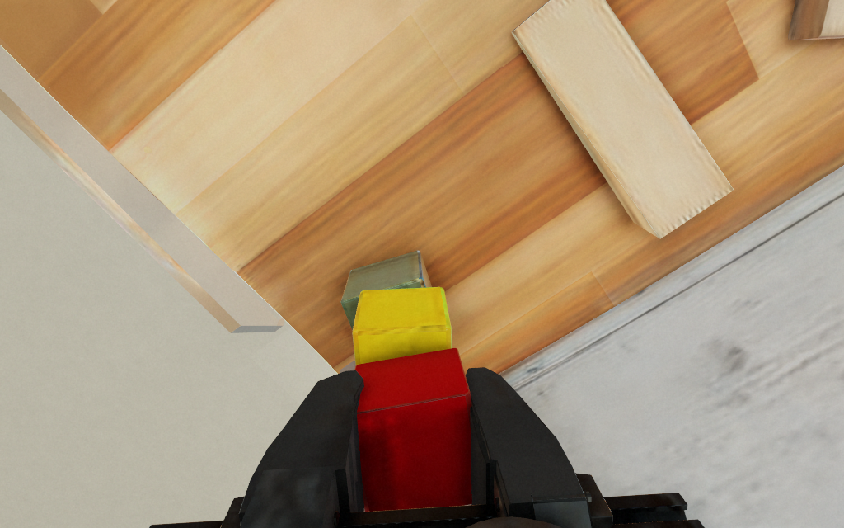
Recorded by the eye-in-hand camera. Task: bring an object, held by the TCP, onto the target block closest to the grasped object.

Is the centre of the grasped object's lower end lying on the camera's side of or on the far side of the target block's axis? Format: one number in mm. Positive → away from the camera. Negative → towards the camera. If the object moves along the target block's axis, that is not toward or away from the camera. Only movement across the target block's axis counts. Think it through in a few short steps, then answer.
Leading end at (414, 400), target block at (404, 371)
Gap along the axis ≈ 6.4 mm
Pushed straight on, it lands at (414, 386)
Its miss has a component of 15.2 px away from the camera
Scale that way ≈ 2.79 px/mm
Offset = 15.2 / 2.79 = 5.4 mm
Final answer: 5.4

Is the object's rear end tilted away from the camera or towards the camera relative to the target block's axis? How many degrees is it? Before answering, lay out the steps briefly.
Leading end at (414, 400)
20 mm back along its center line: (415, 438)
If it were straight, that would be at (416, 451)
The difference has a component of 11.9 px towards the camera
At about 3.15 px/mm, that's 11.9 / 3.15 = 3.8 mm
Its rear end leans asin(3.8 / 20) = 11° that way, so its leading end points away from the camera
Final answer: Towards, 11°

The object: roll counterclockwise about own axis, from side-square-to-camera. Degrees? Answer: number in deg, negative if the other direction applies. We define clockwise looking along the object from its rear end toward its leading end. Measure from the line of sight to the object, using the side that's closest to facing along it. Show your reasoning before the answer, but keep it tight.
Across its leading end, its midline runs from (364, 408) to (464, 391)
Square to the camera, that would run from (363, 402) to (465, 398)
So it's rolled about 8° counterclockwise
Final answer: 8

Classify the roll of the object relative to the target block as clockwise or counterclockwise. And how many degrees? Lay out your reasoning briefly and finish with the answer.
Across its leading end, its midline runs from (364, 408) to (464, 391)
Matched to the target block, that would run from (363, 402) to (465, 397)
So it's rolled about 7° counterclockwise
Final answer: Counterclockwise, 7°
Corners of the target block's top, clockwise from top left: (351, 331), (452, 326), (453, 409), (359, 413)
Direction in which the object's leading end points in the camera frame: [-0.03, -0.19, 0.98]
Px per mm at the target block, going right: 3.4
